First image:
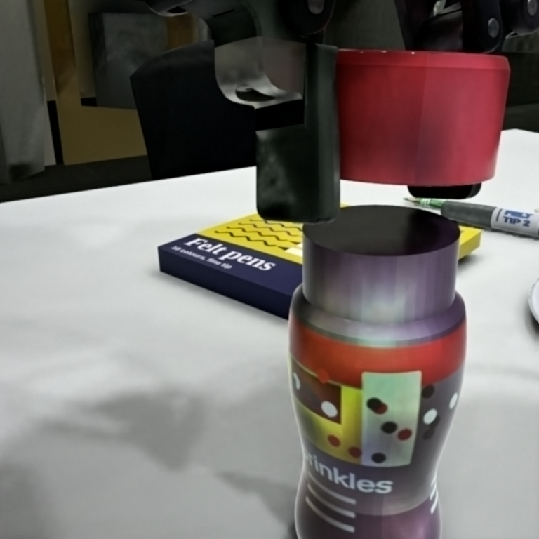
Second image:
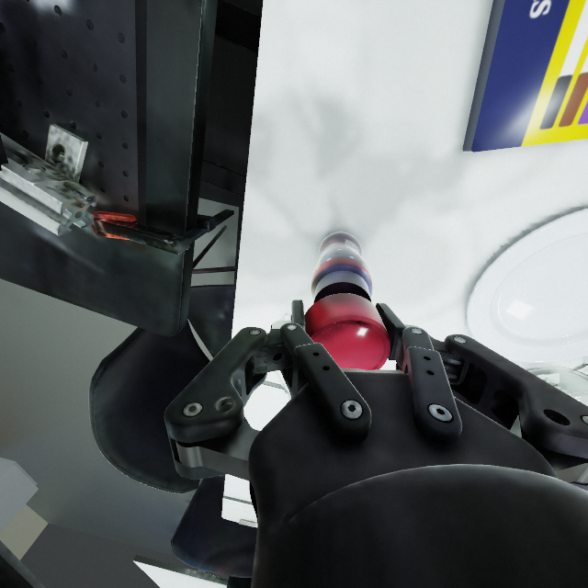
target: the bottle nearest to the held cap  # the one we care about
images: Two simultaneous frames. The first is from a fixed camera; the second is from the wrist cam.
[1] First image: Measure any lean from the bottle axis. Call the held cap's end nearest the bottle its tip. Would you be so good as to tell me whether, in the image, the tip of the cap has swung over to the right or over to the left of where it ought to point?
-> It has swung 2° over to the left.
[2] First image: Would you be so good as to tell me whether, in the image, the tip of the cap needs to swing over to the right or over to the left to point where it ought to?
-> It needs to swing 2° over to the right.
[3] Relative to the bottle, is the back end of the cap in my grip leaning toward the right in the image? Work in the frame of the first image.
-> Yes
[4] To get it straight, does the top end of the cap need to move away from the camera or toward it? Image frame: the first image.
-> Toward
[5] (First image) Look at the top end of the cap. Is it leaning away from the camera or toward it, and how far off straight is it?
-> Away from the camera, 5 degrees
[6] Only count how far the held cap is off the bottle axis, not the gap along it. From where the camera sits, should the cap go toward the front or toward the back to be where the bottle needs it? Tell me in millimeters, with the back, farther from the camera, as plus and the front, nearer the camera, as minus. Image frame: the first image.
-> +3.5 mm
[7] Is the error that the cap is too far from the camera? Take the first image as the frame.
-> No
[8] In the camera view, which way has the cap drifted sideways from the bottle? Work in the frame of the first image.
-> To the right
